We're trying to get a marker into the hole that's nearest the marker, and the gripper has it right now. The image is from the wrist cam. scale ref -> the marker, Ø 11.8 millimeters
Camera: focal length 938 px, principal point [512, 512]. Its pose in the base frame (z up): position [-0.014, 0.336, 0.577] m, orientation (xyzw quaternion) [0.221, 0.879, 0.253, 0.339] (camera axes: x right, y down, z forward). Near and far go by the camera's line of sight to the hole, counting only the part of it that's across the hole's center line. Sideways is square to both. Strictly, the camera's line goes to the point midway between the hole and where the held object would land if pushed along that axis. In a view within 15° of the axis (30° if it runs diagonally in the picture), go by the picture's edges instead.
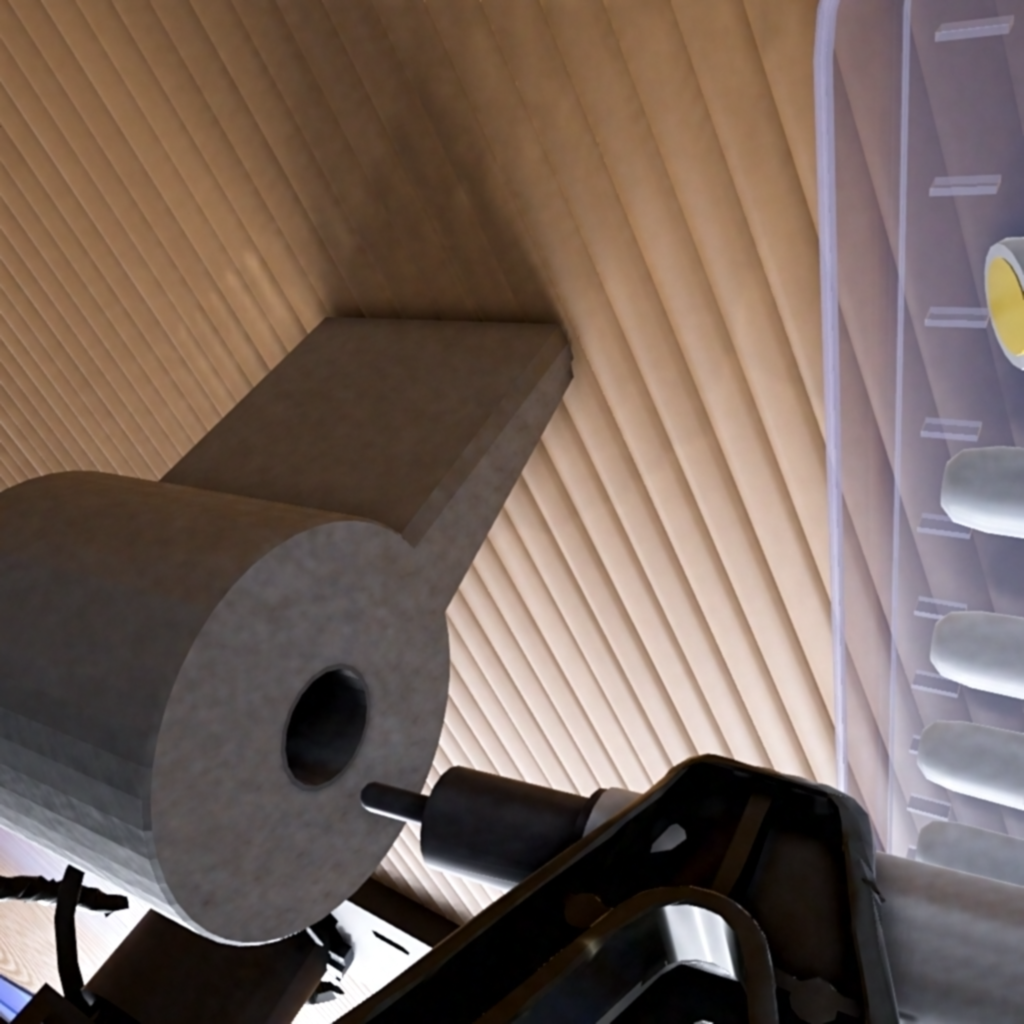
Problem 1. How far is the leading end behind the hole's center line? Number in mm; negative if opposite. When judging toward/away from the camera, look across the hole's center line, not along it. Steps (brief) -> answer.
Leading end at [362, 793], hole at [328, 727]
Gap along the axis ≈ 10.1 mm
Pushed straight in, it lands at [286, 764]
Its miss has a component of 25.2 px toward the viewer
Scale that way ≈ 6.17 px/mm
Offset = 25.2 / 6.17 = 4.1 mm
Answer: -4.1

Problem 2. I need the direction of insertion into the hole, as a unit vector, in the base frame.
[0.91, -0.42, 0.00]

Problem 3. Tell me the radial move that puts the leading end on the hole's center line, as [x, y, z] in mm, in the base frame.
[0.5, 1.1, -6.2]

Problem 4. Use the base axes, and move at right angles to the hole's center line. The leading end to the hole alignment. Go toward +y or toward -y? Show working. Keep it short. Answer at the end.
Move toward the bottom of the picture ≈ -4.9 mm, along [0.20, 0.43, 0.88]
Move away from the viewer ≈ 4.1 mm, along [0.37, 0.80, -0.48]
y: -4.9 × 0.43 + 4.1 × 0.8 = 1.2 mm
Answer: +y

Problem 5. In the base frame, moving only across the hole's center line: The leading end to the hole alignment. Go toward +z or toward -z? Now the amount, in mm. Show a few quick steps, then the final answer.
Move toward the bottom of the picture ≈ -4.9 mm, along [0.20, 0.43, 0.88]
Move away from the viewer ≈ 4.1 mm, along [0.37, 0.80, -0.48]
z: -4.9 × 0.88 + 4.1 × -0.48 = -6.3 mm
Answer: 6.3 mm -z

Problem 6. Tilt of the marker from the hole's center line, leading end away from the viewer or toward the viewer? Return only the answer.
Toward

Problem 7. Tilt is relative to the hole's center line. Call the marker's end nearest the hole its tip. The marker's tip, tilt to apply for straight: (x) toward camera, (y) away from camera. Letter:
y

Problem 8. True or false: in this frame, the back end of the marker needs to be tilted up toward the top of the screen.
False

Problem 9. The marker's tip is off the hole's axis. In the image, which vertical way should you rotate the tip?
Up

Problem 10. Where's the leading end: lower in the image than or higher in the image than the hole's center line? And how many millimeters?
4.9 mm lower

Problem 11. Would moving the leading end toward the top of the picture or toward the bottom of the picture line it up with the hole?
Up
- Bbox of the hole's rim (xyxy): [285, 669, 366, 785]
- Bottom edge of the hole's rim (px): [305, 785]
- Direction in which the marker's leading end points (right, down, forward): [-0.89, -0.09, 0.46]
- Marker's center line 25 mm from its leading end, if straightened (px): [597, 880]
